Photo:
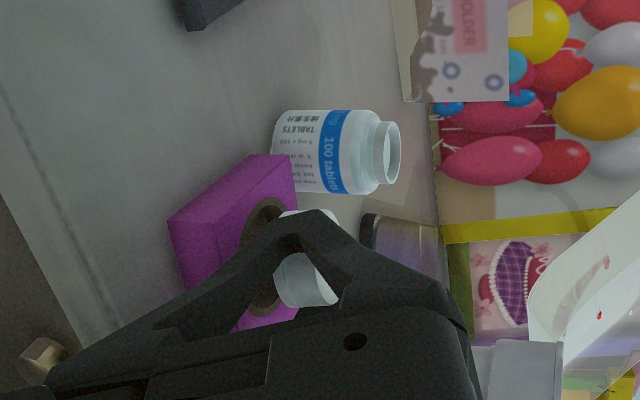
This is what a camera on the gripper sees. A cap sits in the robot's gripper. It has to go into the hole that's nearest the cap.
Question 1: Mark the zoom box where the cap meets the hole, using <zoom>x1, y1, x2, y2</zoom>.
<zoom>170, 140, 370, 340</zoom>
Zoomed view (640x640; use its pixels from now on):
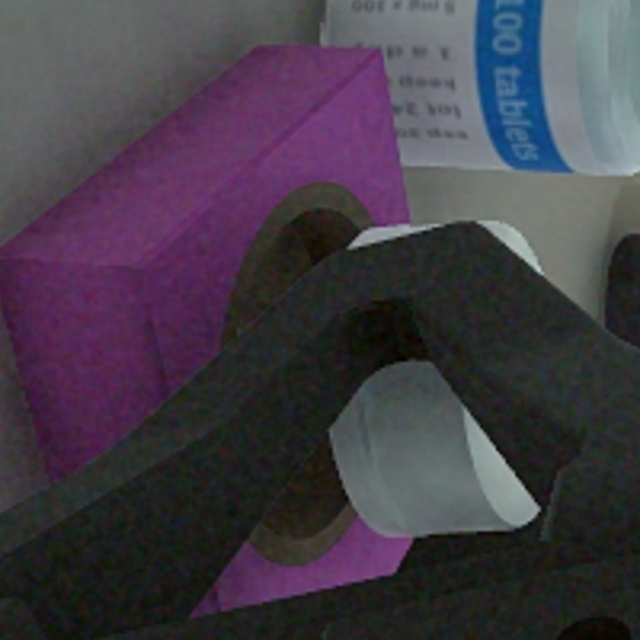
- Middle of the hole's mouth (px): (315, 373)
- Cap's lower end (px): (389, 380)
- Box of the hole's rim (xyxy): [230, 207, 387, 539]
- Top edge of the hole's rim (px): (331, 208)
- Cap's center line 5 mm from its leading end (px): (441, 377)
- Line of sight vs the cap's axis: 67 degrees
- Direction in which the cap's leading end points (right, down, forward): [-0.94, 0.09, 0.34]
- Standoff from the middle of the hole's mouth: 8.6 mm
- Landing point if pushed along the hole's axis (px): (304, 373)
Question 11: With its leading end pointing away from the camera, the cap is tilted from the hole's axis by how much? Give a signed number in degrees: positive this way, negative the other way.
-2
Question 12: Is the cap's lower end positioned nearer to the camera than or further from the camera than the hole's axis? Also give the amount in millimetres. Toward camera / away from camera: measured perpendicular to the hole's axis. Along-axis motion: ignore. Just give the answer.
2.1 mm nearer
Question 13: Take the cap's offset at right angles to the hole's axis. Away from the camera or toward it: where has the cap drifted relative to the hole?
Toward it
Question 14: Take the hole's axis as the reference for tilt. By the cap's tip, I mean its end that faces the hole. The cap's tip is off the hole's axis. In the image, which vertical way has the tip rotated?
Down
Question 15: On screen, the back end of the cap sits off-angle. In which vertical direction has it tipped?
Up
